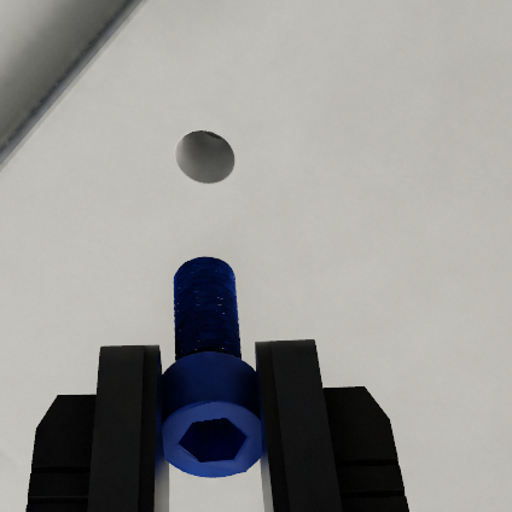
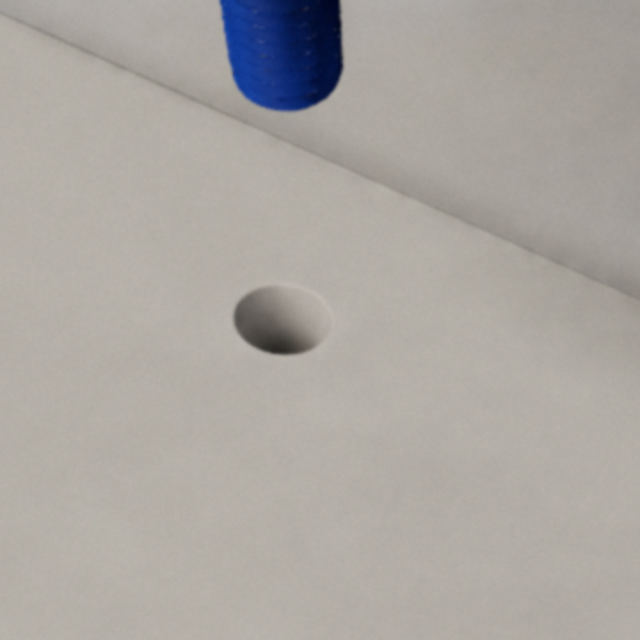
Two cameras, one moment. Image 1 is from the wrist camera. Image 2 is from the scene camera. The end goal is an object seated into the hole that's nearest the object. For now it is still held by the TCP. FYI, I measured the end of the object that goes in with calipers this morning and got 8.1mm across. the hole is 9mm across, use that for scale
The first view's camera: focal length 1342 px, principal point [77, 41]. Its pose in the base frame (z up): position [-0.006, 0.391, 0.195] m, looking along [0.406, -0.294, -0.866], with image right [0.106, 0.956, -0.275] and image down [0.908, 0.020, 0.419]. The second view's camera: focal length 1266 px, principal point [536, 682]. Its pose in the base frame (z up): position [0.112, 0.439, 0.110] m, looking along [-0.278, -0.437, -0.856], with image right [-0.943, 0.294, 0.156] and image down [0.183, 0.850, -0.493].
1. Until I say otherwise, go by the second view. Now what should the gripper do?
Swing the object's rear end 4° to the right and 14° further from the camera, pivoting on its leading end. Move the object 1 mm to the left and 6 mm further from the camera. Then push it straight in.
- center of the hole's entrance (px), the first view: [204, 157]
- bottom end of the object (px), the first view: [204, 278]
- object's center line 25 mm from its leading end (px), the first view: [211, 421]
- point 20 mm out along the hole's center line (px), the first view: [177, 228]
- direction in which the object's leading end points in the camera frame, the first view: [0.05, -0.51, 0.86]
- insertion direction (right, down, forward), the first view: [0.27, -0.42, 0.87]
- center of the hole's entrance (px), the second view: [283, 318]
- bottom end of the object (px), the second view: [286, 65]
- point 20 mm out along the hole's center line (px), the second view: [279, 138]
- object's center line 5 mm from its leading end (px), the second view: [281, 12]
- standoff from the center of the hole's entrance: 31 mm
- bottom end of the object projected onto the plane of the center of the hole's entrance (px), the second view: [290, 364]
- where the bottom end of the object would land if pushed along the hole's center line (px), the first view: [243, 162]
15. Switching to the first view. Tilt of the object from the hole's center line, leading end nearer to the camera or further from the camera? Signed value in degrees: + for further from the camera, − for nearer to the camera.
-1
